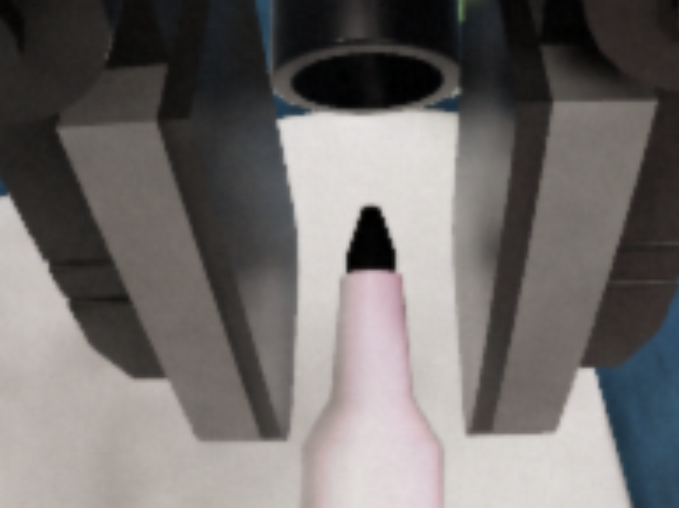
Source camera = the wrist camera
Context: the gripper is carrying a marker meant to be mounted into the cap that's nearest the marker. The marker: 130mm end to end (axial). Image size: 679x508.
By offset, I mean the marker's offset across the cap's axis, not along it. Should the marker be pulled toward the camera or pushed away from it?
pulled

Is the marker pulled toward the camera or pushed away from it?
pushed

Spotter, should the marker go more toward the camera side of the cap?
Yes
